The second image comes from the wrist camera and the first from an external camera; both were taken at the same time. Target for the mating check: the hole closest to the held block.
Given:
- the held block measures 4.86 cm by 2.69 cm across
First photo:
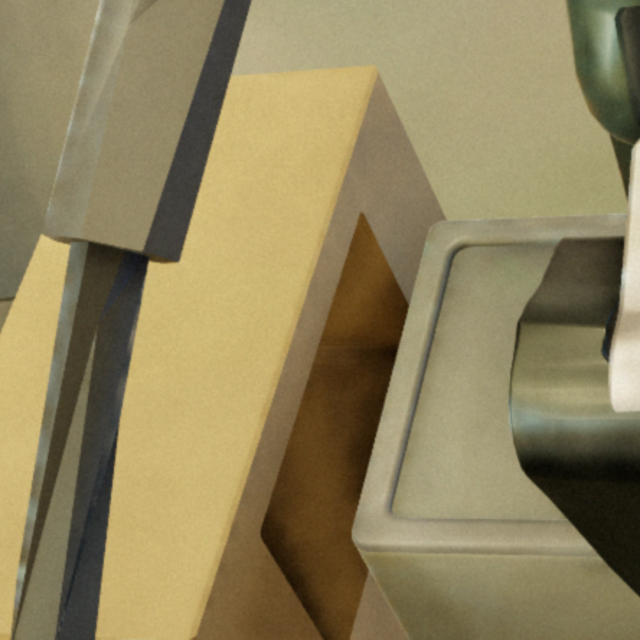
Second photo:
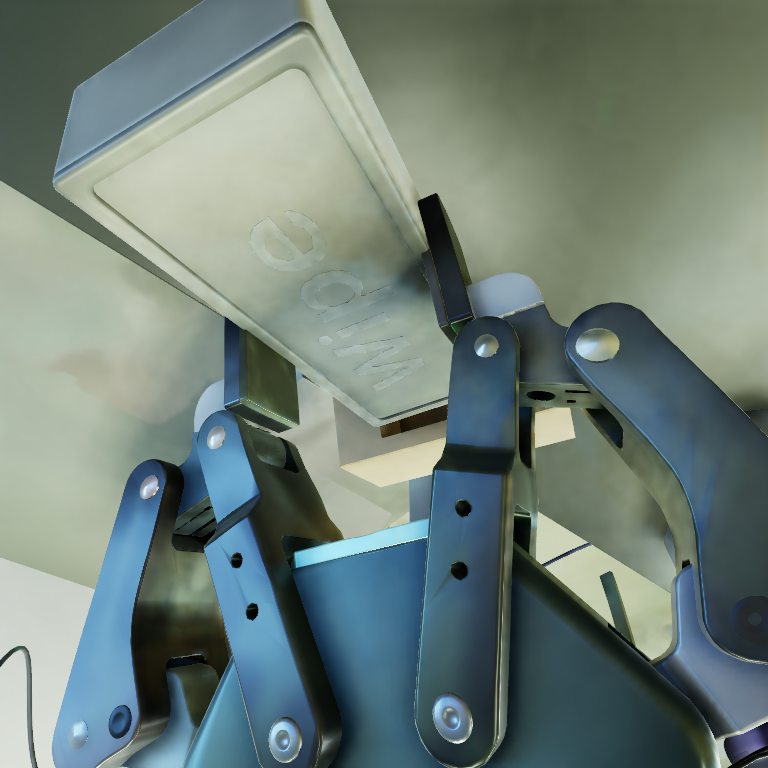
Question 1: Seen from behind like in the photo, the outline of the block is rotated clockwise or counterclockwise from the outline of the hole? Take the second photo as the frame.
counterclockwise
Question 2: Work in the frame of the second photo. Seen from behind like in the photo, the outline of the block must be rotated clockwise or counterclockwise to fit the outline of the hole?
clockwise
